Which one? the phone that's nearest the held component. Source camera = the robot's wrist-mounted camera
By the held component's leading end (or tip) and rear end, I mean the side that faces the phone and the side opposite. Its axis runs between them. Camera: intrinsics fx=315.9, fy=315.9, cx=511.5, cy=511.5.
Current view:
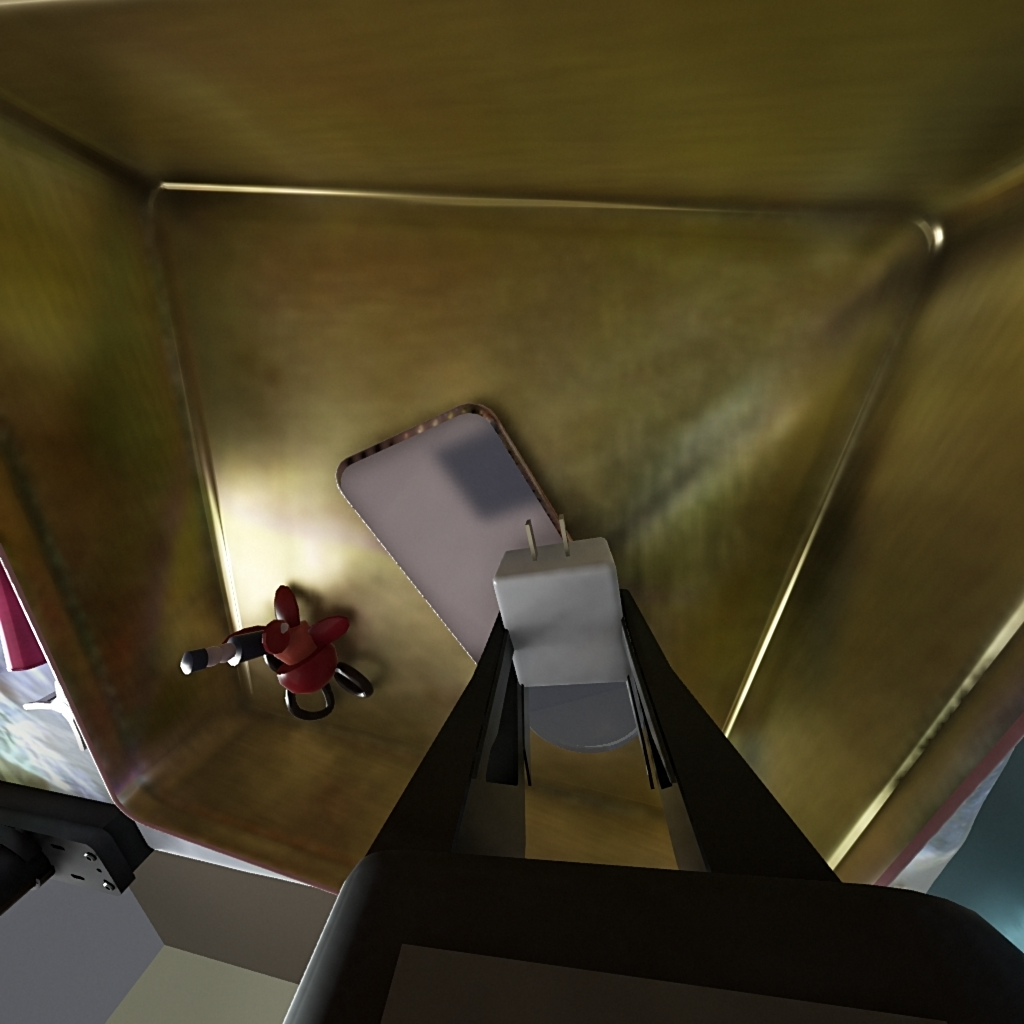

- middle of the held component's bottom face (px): [562, 594]
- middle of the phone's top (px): [490, 577]
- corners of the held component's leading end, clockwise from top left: [503, 549], [605, 535], [620, 637], [526, 644]
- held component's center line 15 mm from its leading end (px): [562, 615]
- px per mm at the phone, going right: 2.2
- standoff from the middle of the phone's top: 2.1 mm
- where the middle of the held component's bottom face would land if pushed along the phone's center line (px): [562, 591]
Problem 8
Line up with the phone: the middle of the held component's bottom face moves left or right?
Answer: left
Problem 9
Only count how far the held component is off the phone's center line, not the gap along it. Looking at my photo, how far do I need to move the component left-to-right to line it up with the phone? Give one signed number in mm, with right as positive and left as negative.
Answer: -32.0 mm
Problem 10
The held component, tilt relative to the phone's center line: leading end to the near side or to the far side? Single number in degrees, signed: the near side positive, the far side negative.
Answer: 0.1
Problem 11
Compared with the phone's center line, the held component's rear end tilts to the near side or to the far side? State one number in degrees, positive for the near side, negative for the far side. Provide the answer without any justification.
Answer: -0.1
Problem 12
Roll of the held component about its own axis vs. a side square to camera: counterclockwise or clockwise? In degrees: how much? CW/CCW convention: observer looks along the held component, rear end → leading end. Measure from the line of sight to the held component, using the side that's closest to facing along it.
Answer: 9.7° counterclockwise
